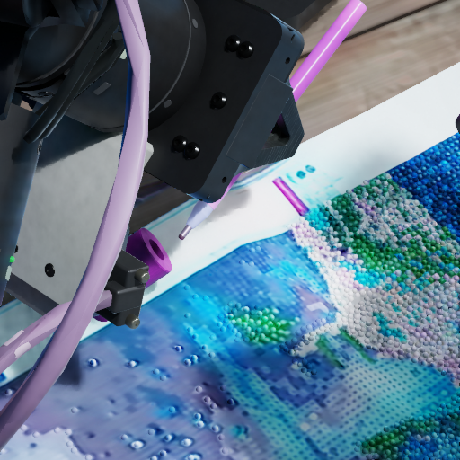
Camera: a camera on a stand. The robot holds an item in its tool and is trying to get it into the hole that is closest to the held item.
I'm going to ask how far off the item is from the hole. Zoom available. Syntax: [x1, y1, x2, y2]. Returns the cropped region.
[120, 200, 220, 300]
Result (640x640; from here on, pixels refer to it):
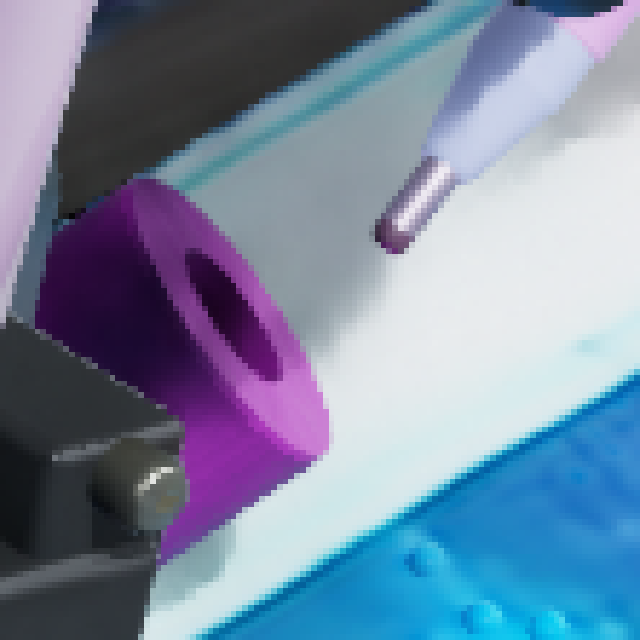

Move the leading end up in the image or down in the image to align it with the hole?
Up

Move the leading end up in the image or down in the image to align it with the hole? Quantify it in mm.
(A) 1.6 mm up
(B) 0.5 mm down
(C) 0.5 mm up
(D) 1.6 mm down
A

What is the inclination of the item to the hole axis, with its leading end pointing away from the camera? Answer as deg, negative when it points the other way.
-24

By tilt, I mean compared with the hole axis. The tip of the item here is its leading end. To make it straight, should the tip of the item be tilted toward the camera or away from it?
The tip should be tilted 24° away from the camera.

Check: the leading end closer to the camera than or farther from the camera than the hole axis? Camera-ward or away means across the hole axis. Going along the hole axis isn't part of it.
Closer

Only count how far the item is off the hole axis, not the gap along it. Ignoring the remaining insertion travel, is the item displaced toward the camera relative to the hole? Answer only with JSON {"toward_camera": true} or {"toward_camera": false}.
{"toward_camera": true}

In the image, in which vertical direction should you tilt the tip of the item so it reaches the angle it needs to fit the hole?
Up

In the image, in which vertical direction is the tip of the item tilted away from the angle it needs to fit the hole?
Down
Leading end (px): [384, 245]
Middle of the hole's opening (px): [232, 315]
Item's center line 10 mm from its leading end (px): [485, 112]
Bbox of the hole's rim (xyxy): [184, 248, 280, 383]
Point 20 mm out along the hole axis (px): [500, 134]
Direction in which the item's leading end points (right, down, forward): [-0.59, 0.78, -0.18]

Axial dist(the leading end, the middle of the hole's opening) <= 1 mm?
No
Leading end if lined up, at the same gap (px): [402, 201]
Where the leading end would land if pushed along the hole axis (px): [213, 361]
